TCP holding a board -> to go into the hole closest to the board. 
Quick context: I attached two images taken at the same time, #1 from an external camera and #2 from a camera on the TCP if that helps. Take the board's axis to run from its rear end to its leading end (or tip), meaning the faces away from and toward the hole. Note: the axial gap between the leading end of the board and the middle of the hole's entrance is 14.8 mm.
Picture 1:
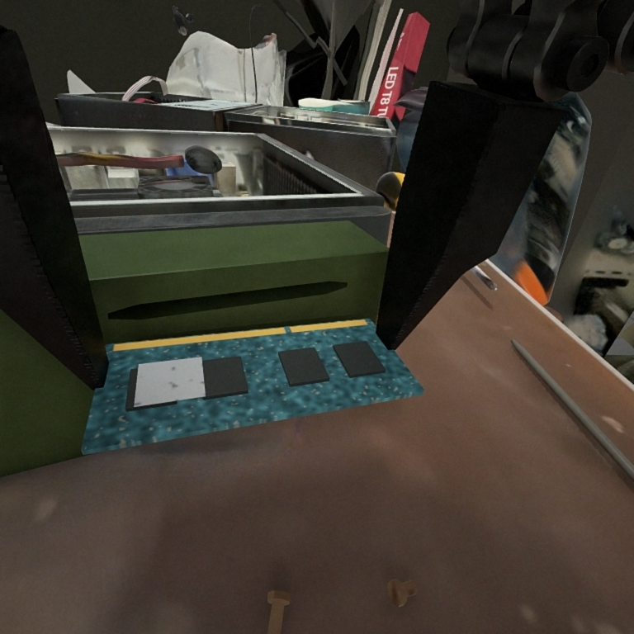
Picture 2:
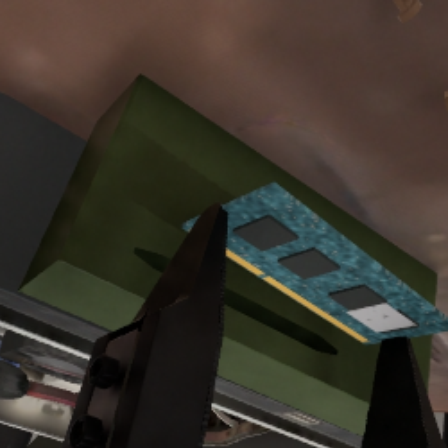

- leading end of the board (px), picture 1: (251, 331)
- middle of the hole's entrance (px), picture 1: (242, 298)
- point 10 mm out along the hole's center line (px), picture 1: (251, 316)
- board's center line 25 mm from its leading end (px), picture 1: (272, 400)
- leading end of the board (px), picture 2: (285, 291)
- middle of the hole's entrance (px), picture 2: (246, 306)
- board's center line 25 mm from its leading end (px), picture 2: (361, 270)
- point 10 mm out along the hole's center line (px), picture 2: (268, 298)
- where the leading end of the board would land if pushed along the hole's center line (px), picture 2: (251, 304)
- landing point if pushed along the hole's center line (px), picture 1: (237, 303)
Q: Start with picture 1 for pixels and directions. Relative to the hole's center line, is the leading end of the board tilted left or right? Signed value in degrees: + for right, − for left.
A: 6
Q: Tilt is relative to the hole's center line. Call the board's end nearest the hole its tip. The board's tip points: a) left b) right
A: b
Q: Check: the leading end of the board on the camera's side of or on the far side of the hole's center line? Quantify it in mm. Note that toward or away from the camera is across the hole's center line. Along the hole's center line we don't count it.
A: far side, 0.9 mm
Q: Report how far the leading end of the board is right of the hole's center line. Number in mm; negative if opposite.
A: -1.8
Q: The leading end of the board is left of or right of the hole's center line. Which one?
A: left
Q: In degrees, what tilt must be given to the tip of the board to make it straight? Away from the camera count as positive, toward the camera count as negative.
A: -2°
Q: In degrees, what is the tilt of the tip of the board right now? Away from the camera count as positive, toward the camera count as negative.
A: +2°
